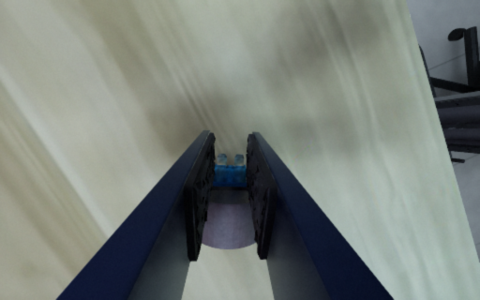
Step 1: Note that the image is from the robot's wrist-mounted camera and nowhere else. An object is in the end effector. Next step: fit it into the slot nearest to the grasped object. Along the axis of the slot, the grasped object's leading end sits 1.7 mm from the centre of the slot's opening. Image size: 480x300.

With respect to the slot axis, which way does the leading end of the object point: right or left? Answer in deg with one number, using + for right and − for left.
0

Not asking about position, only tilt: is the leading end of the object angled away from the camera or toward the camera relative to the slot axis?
away

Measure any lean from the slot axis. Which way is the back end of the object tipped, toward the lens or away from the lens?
Toward the lens

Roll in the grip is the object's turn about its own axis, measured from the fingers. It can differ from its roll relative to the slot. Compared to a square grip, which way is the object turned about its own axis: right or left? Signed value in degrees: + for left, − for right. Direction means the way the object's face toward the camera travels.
1
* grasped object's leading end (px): (229, 184)
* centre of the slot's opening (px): (230, 186)
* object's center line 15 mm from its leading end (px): (230, 160)
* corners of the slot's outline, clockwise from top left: (209, 183), (250, 184), (252, 190), (207, 190)
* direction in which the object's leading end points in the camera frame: [-0.05, 0.93, 0.36]
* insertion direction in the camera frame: [-0.04, 0.99, 0.12]
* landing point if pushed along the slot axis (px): (229, 187)
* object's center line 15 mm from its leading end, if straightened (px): (230, 158)
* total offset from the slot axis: 0.2 mm
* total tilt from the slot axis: 14 degrees
